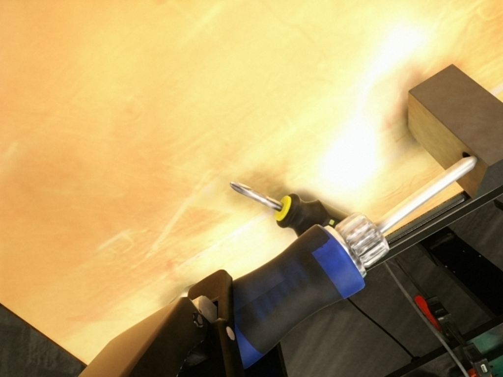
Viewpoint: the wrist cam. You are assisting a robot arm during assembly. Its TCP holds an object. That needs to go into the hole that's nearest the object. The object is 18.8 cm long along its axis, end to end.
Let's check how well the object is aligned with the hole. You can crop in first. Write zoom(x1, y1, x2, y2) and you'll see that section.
zoom(400, 140, 500, 240)
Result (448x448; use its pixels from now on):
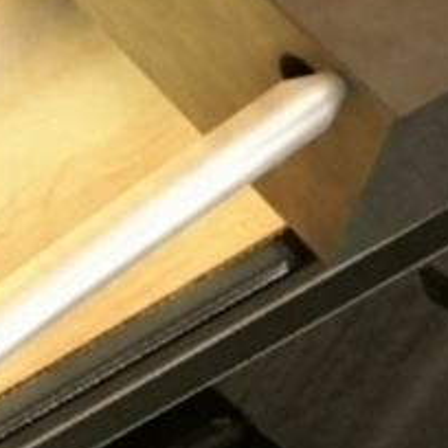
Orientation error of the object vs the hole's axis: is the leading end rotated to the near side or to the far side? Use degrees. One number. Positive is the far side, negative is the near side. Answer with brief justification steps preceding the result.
If it were straight, the object would be seen about 67° from end-on
It's seen about 60° from end-on
Its rear end leans 67 - 60 = 7° to the near side, so its leading end points to the far side
Answer: 7
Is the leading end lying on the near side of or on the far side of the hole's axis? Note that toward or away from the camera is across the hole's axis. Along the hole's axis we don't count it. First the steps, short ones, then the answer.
Leading end at (335, 83), hole at (305, 84)
Gap along the axis ≈ 0.4 mm
Pushed straight in, it lands at (338, 81)
Its miss has a component of 28.4 px to the near side
Scale that way ≈ 4.21 px/mm
Offset = 28.4 / 4.21 = 6.7 mm
Answer: near side
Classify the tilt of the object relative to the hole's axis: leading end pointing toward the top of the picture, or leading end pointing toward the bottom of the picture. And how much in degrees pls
6° up
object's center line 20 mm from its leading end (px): (177, 193)
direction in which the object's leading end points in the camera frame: [0.82, -0.58, -0.02]
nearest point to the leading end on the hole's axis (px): (302, 86)
